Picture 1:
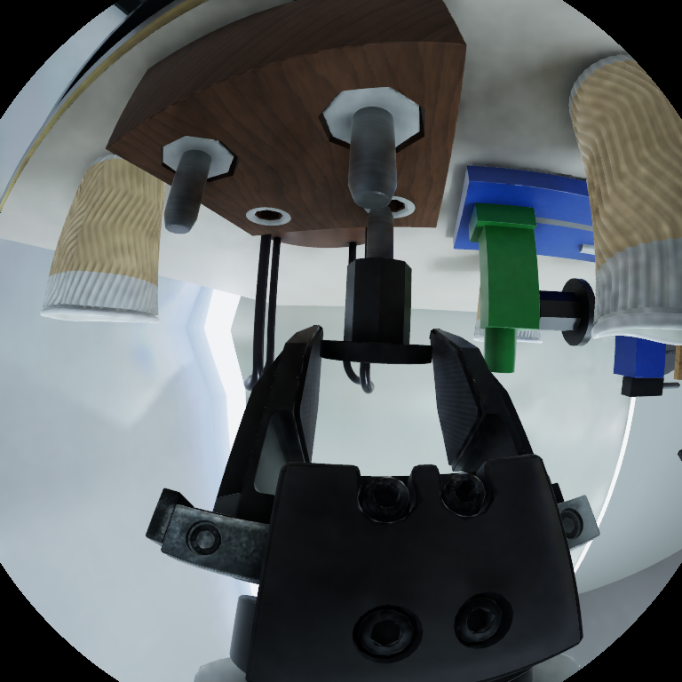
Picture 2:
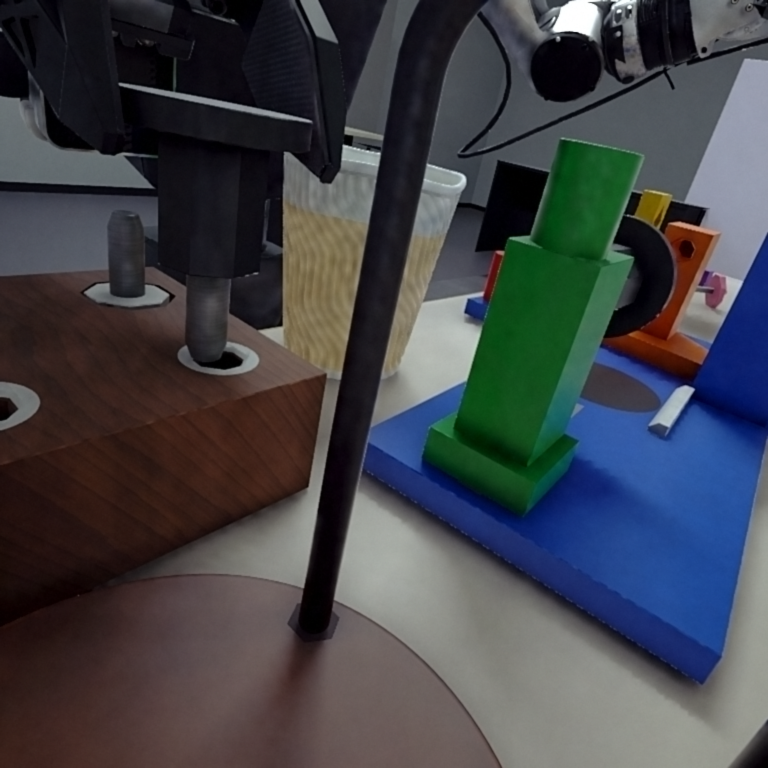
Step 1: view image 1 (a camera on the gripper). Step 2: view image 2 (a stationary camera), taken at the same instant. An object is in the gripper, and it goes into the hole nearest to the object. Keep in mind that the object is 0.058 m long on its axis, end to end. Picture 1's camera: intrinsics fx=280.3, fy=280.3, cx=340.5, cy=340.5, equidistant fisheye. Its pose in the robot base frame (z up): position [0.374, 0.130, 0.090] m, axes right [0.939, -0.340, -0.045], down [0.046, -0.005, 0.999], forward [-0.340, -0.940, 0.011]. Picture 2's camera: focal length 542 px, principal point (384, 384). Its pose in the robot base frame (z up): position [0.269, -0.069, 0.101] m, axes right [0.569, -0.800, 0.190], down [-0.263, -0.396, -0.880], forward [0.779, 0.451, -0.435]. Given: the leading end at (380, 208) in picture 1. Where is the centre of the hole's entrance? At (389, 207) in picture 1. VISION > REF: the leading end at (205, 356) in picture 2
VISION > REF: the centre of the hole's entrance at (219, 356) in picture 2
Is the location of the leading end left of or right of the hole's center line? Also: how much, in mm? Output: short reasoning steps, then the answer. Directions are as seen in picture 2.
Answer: Leading end at (205, 356), hole at (219, 356)
Gap along the axis ≈ 0.5 mm
Pushed straight in, it lands at (205, 357)
Its miss has a component of 13.4 px left
Scale that way ≈ 4.11 px/mm
Offset = 13.4 / 4.11 = 3.3 mm
=> left, 3.3 mm

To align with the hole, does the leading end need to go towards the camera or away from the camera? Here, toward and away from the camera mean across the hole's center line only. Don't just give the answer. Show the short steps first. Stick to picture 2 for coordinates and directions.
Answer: Picture 2: leading end at (205, 356), hole at (219, 356)
Picture 1: leading end at (380, 208), hole at (389, 207)
Let g be the gap along the axis, d the offset away from picture 2's camera, and s the offset to the right in picture 2
s ≈ -3.3 mm
In picture 2 it looks -0.1 mm out along the axis: 0.9 g + 0.43 d + 0.01 s = -0.1
In picture 1 it looks 0.2 mm out along the axis: 0.89 g - 0.39 d + 0.22 s = 0.2
Solving: g = 0.5 mm, d = -1.2 mm
=> away
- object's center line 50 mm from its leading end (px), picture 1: (376, 336)
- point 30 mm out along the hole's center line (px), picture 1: (388, 281)
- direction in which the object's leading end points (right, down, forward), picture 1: [0.05, -1.00, 0.00]
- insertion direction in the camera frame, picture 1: [0.05, -1.00, -0.01]
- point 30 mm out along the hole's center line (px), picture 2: (226, 240)
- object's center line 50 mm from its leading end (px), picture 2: (214, 144)
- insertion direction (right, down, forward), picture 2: [-0.19, 0.88, 0.44]
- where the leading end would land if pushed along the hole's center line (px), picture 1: (380, 207)

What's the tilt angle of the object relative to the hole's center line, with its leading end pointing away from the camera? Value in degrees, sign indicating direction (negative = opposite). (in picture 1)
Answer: +1
